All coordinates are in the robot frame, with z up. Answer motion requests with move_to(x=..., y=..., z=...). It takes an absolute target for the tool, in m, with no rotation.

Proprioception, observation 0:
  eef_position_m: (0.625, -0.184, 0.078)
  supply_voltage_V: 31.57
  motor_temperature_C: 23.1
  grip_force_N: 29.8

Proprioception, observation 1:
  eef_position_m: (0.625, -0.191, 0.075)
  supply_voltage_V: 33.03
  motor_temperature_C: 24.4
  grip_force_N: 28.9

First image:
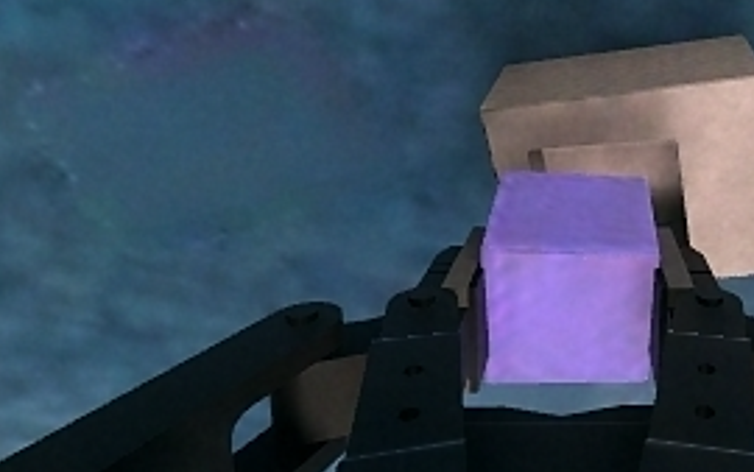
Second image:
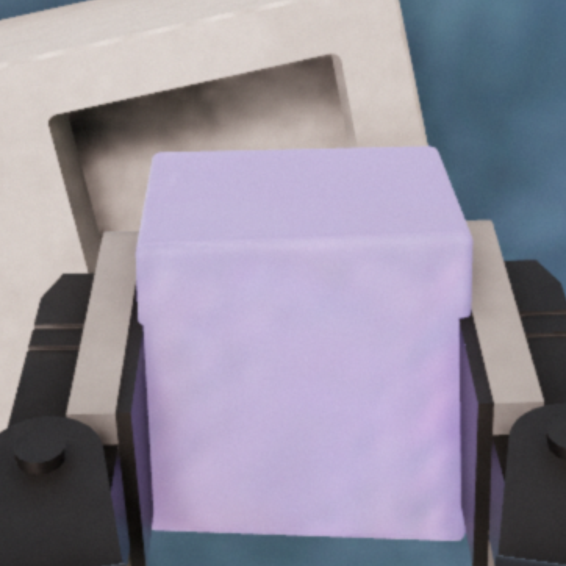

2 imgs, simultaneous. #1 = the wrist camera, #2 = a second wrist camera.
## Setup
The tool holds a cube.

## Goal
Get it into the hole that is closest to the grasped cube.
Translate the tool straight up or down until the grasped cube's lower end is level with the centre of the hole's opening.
move_to(x=0.625, y=-0.191, z=0.058)

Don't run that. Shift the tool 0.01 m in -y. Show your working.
Now at (0.625, -0.191, 0.075)
Move by (0.000, -0.010, 0.000)
x: 0.625 + 0.000 = 0.625
y: -0.191 - 0.010 = -0.201
z: 0.075 + 0.000 = 0.075
=> move_to(x=0.625, y=-0.201, z=0.075)
